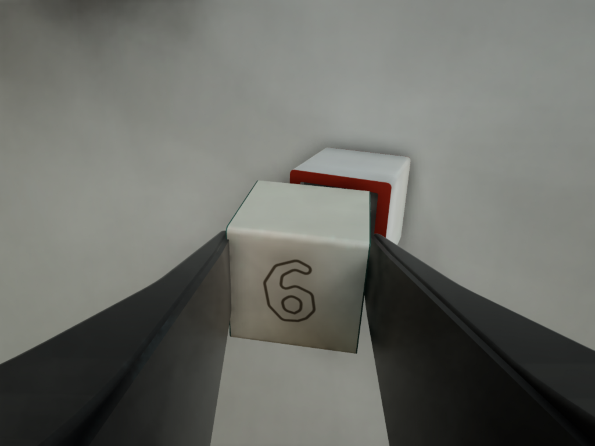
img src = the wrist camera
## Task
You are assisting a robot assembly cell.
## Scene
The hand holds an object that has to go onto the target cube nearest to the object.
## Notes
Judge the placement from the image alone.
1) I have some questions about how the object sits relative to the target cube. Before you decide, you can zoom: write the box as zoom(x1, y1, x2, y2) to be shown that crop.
zoom(130, 120, 380, 370)
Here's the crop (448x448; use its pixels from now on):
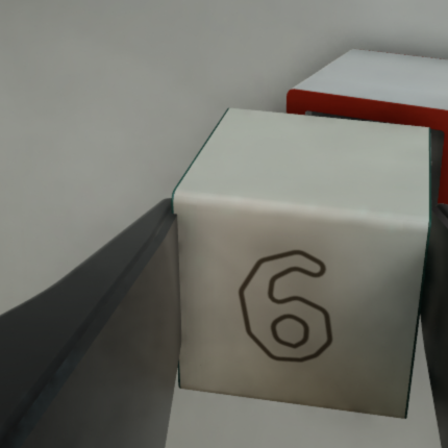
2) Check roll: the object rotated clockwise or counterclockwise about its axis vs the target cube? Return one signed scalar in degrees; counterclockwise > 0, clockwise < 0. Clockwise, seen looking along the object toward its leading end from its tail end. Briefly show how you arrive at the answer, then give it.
Across its leading end, its midline runs from [229, 193] to [421, 213]
Matched to the target cube, that would run from [229, 196] to [421, 210]
So it's rolled about 2° clockwise
Final answer: -2
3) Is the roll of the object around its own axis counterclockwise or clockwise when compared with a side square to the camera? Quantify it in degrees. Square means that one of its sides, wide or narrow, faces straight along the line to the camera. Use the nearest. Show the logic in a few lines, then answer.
Across its leading end, its midline runs from [229, 193] to [421, 213]
Square to the camera, that would run from [230, 178] to [417, 229]
So it's rolled about 10° counterclockwise
Final answer: 10° counterclockwise
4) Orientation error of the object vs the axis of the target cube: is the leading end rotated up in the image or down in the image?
Up
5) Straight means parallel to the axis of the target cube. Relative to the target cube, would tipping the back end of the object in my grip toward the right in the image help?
No
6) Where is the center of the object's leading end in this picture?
[323, 203]
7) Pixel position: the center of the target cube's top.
[368, 187]
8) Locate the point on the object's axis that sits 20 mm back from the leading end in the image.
[305, 271]
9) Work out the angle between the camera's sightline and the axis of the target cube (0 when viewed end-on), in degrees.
28
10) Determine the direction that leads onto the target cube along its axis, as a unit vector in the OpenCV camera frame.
[0.38, -0.35, 0.85]
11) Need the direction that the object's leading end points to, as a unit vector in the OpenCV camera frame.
[0.15, -0.43, 0.89]
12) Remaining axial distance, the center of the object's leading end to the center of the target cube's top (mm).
7.6 mm
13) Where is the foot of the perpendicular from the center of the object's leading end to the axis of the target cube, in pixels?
[353, 205]
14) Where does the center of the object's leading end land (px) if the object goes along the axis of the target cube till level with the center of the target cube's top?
[340, 186]
